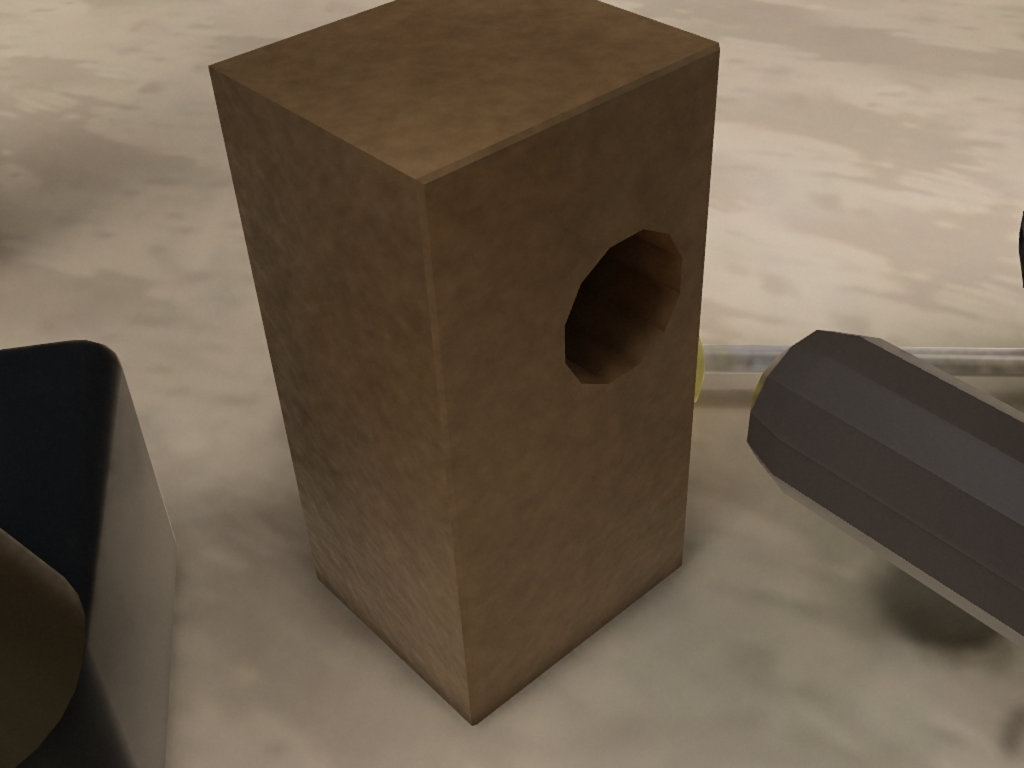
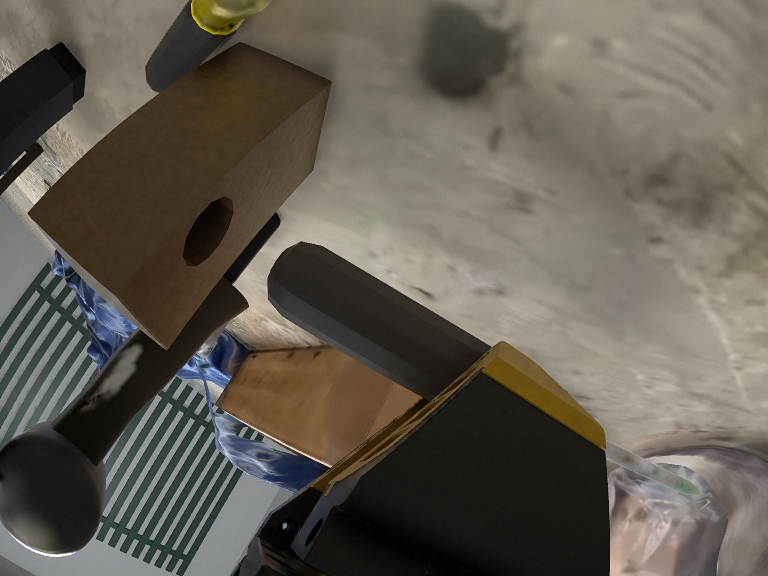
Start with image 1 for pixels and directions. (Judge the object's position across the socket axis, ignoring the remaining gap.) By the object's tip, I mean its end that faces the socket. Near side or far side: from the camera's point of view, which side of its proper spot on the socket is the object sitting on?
Far side
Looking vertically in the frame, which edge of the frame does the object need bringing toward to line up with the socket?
The bottom edge
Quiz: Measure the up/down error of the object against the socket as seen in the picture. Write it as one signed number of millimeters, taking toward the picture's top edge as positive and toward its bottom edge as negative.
+1.0 mm
